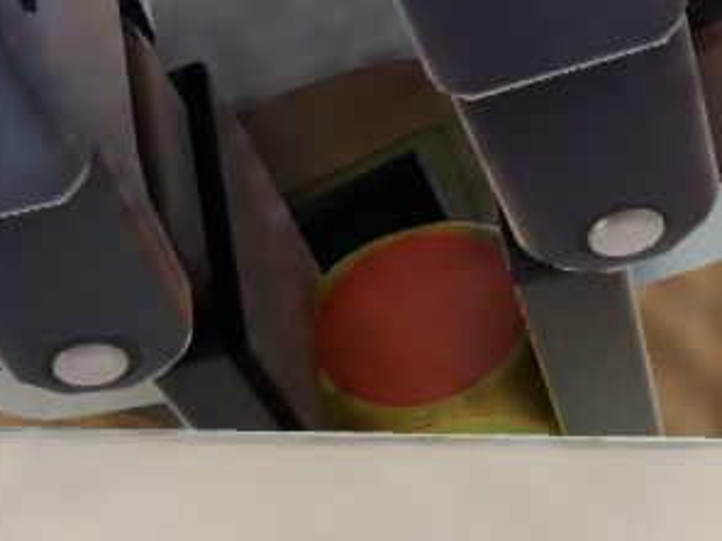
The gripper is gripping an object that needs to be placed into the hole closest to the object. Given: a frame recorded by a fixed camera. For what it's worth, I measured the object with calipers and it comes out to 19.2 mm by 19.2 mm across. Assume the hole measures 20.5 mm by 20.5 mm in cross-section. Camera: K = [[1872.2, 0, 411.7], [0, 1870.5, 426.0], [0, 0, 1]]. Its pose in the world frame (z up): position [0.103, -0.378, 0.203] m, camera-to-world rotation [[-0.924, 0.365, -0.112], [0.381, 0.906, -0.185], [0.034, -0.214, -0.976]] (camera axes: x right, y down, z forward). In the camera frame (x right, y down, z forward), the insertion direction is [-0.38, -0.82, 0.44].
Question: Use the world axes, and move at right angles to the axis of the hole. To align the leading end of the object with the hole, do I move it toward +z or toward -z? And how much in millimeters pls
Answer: 2.5 mm -z

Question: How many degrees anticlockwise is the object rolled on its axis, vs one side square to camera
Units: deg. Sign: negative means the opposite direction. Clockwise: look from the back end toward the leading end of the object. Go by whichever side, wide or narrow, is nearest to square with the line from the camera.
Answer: 8

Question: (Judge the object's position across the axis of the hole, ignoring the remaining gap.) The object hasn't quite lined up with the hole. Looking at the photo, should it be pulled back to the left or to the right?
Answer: It should be pulled back to the left.

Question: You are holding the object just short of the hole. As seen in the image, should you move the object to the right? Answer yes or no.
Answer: No

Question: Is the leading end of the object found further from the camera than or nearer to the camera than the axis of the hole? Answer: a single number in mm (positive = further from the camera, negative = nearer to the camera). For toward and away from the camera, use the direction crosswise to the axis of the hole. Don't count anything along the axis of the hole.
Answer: -1.8

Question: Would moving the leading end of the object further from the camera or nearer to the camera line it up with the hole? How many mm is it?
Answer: 1.8 mm further

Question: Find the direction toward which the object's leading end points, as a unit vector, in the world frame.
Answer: [-0.25, -0.87, -0.42]

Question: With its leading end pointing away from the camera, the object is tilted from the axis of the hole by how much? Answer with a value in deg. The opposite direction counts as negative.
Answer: 12

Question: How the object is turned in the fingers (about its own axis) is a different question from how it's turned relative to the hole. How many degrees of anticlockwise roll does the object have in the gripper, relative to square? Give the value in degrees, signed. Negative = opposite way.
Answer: 1

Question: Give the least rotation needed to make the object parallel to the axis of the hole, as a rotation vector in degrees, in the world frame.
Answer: [-10, -4, 14]

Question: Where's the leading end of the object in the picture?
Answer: (434, 299)

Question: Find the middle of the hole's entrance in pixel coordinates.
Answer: (339, 260)

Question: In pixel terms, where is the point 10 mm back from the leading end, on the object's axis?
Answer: (450, 394)

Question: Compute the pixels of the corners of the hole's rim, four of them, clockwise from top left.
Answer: (192, 255), (423, 144), (470, 263), (264, 362)

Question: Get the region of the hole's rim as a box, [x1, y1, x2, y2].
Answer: [192, 144, 470, 362]

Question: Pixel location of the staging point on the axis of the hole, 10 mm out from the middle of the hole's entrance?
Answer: (382, 354)

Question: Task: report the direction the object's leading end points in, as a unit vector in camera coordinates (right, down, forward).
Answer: [-0.12, -0.79, 0.60]

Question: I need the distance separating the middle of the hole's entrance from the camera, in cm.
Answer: 16.0 cm

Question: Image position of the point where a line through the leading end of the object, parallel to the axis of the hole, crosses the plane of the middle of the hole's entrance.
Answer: (395, 220)
